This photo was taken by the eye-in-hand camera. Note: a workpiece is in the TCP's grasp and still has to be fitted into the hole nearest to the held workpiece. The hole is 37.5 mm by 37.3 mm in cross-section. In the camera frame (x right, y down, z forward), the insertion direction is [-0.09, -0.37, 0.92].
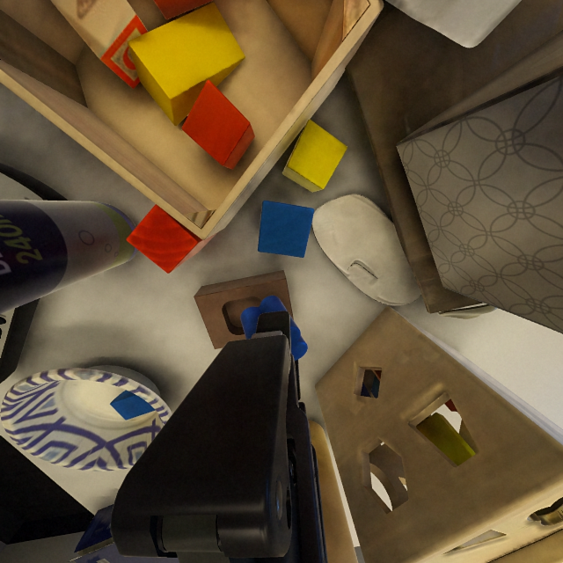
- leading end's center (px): (265,317)
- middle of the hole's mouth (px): (245,316)
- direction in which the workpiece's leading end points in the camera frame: [-0.37, -0.43, 0.82]
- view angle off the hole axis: 32°
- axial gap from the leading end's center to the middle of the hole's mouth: 1.12 cm
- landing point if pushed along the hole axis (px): (264,310)
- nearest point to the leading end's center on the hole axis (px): (244,323)
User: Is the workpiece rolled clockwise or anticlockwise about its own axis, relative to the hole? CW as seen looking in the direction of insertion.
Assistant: anticlockwise
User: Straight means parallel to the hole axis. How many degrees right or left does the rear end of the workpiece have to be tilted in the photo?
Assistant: 17° left.
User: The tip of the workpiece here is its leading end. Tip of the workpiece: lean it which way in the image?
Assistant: Right
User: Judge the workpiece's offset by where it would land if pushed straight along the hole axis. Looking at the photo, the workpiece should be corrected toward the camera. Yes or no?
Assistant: No
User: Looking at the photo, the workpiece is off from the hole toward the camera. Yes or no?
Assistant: Yes
